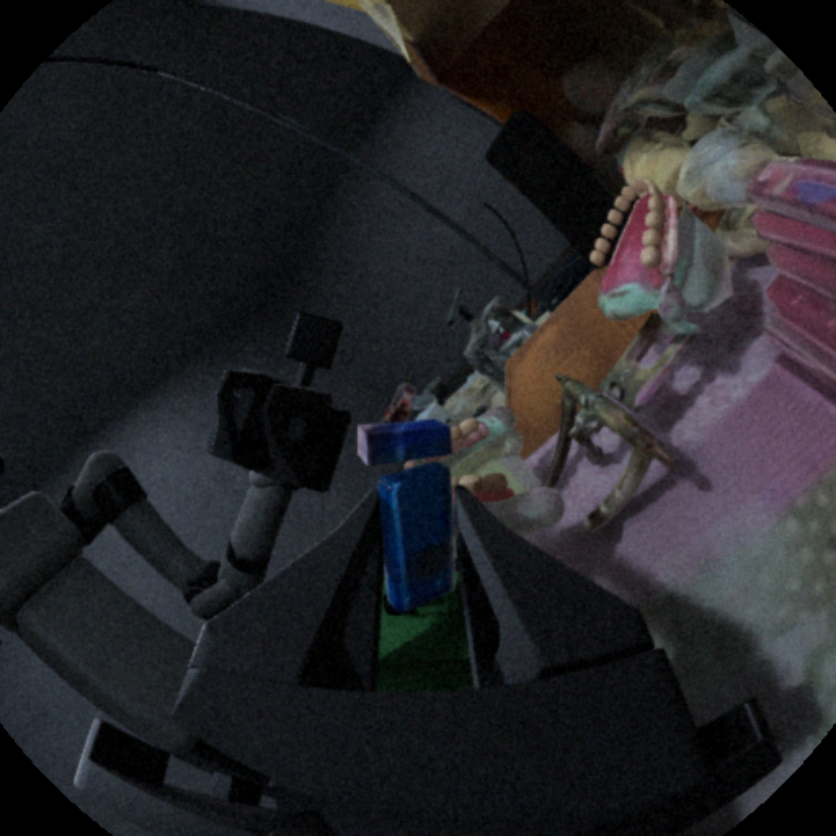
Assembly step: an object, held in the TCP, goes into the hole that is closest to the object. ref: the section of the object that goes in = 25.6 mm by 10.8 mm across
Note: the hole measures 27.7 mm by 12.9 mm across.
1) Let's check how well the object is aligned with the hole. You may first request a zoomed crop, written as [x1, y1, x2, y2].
[250, 370, 560, 680]
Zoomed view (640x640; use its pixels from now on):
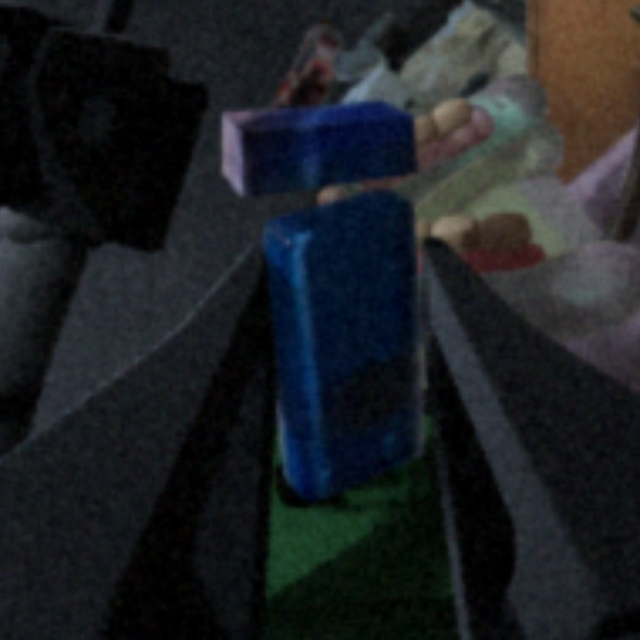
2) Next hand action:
Turn the object 23.5° clockwise, as seen from its back end. Then guide it straight in.
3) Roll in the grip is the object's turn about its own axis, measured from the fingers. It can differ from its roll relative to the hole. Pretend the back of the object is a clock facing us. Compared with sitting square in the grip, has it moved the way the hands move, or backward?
It has moved backward, 30.9°.
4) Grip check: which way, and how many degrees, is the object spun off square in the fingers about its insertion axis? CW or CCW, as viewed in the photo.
CCW 30.9°
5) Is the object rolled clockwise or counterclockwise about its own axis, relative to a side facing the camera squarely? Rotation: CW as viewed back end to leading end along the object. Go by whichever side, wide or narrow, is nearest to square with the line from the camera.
Counterclockwise
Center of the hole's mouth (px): (352, 478)
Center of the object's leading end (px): (353, 470)
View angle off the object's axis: 46.8°
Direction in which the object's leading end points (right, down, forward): [-0.03, 0.97, 0.25]
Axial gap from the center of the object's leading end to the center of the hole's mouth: 2.2 mm
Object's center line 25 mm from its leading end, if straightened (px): (360, 362)
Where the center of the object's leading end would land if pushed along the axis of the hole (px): (353, 479)
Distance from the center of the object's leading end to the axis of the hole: 0.2 mm
